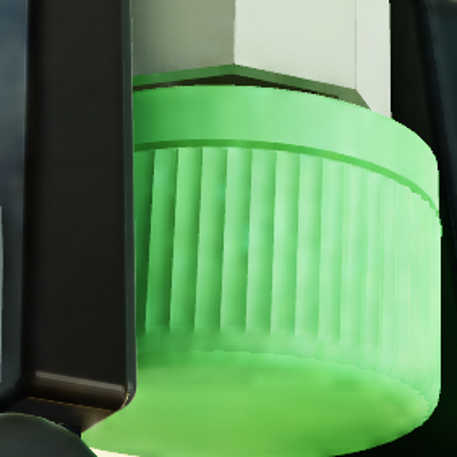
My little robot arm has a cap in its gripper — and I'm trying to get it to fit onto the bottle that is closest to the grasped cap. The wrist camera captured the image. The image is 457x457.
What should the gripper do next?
It's lined up and straight, so guide it straight on.
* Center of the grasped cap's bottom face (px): (230, 167)
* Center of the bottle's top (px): (225, 132)
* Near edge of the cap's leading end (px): (234, 83)
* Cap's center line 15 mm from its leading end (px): (220, 404)
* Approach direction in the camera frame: [0.00, -0.88, 0.47]
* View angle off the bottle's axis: 68.2 degrees
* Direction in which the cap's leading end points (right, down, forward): [0.00, -0.88, 0.48]
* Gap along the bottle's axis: 2.2 mm
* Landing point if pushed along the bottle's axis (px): (232, 135)
